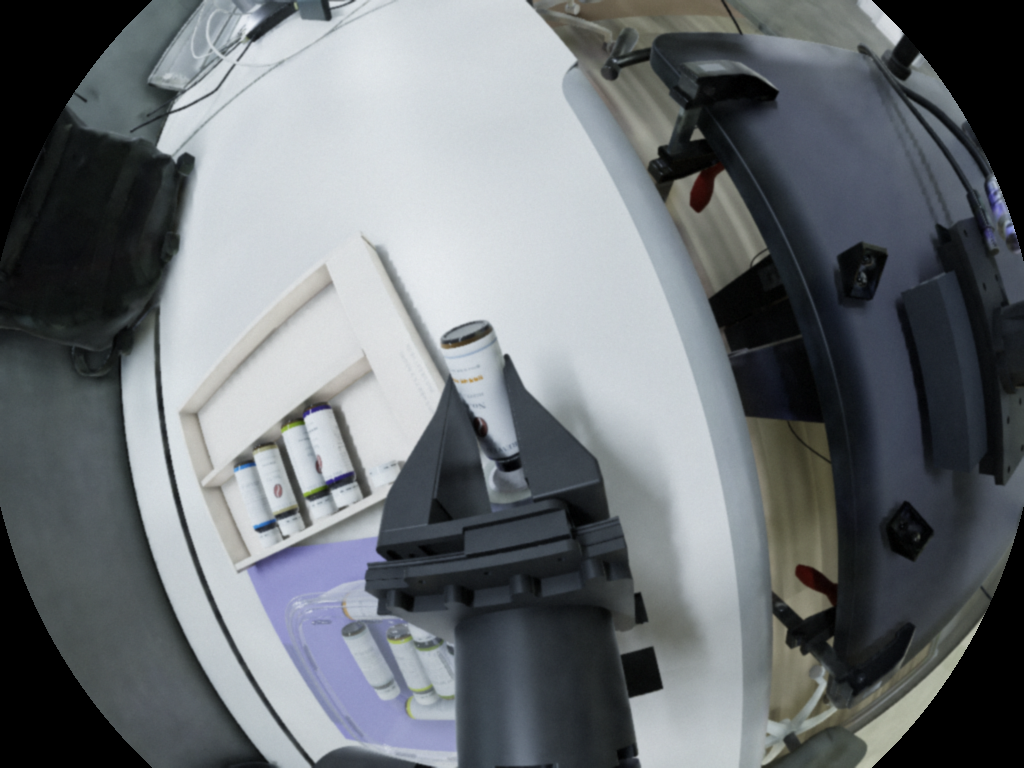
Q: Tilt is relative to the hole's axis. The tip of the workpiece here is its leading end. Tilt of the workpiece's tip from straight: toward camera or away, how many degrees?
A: Away, 3°
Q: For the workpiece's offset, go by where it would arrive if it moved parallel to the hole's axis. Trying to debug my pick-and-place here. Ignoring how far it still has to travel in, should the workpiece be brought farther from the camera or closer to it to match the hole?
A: Farther
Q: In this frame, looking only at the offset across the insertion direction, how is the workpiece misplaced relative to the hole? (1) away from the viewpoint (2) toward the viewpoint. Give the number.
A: 2
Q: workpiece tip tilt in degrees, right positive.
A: -6
